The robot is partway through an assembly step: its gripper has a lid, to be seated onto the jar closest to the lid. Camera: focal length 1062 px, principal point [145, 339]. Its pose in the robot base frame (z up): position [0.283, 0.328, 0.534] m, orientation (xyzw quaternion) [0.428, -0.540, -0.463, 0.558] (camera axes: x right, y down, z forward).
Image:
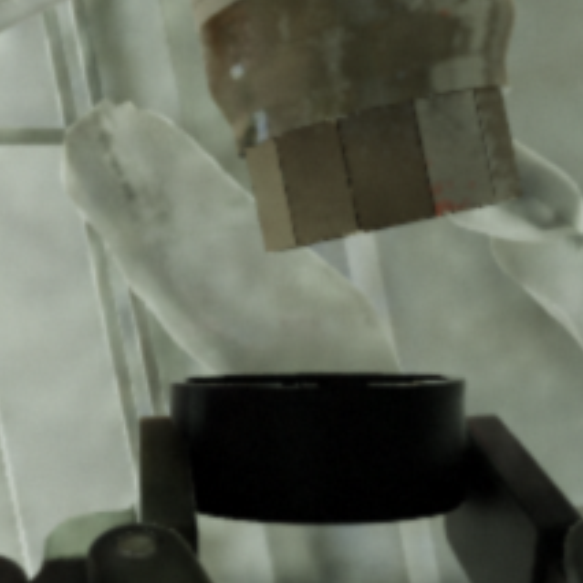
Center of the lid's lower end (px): [314, 378]
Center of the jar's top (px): [390, 227]
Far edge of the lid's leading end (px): [317, 372]
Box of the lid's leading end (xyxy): [169, 372, 465, 386]
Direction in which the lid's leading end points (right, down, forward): [-0.02, -1.00, -0.01]
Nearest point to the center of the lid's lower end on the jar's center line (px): [416, 356]
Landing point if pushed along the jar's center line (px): [287, 249]
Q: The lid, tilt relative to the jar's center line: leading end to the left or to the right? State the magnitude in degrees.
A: Right, 10 degrees
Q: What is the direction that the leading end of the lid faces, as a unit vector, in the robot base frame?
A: [-0.05, -0.19, -0.98]
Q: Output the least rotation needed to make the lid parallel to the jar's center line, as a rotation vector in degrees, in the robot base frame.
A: [11, -3, 0]
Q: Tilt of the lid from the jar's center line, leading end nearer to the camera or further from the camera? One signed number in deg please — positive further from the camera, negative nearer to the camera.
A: 5
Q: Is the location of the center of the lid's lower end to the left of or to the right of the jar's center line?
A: Left
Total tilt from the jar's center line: 11 degrees
